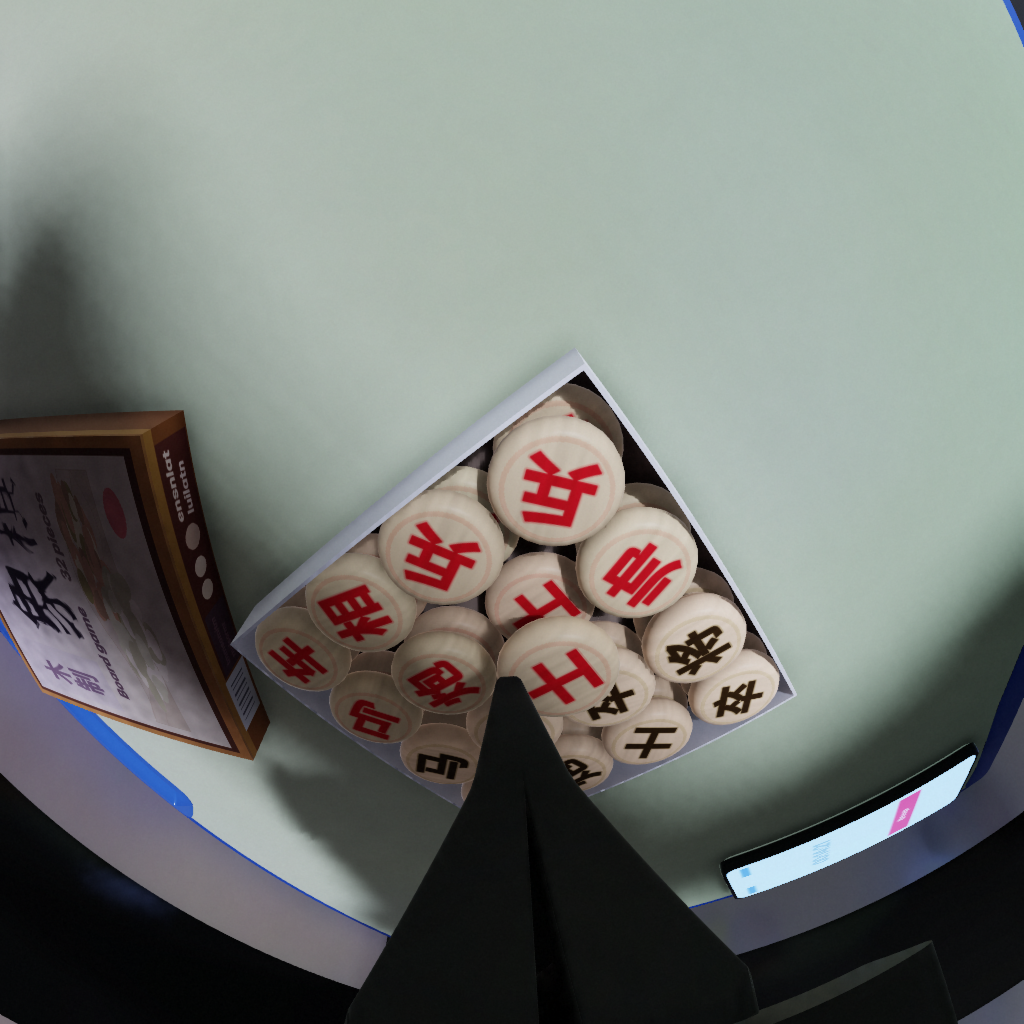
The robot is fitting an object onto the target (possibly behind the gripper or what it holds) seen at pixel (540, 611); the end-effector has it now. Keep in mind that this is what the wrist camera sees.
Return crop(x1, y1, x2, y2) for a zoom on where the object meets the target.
crop(440, 550, 640, 750)
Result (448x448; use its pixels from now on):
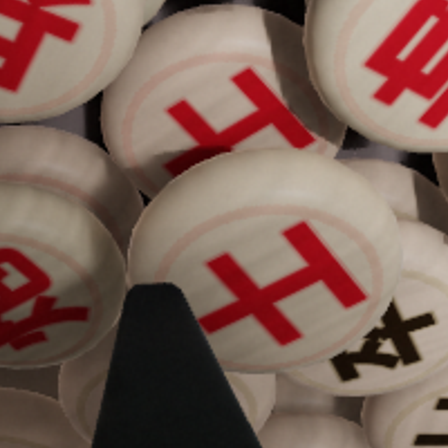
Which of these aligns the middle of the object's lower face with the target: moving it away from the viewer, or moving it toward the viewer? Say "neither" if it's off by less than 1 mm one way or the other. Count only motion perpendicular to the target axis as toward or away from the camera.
toward
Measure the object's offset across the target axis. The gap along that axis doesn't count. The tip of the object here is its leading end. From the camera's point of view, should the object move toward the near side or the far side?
Toward the near side.
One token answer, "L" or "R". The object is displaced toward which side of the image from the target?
R
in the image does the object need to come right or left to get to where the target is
left
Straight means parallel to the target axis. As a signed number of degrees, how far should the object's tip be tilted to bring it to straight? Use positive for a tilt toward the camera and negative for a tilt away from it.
+3°
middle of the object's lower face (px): [262, 239]
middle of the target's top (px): [225, 138]
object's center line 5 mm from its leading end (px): [266, 272]
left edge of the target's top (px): [107, 144]
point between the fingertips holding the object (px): [151, 318]
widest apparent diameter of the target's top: 236 px
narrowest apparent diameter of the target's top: 181 px
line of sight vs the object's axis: 41°
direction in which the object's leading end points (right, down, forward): [0.00, -0.42, 0.91]
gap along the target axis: 11 mm
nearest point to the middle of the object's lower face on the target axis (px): [228, 208]
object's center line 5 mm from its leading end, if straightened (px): [265, 274]
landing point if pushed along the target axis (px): [257, 168]
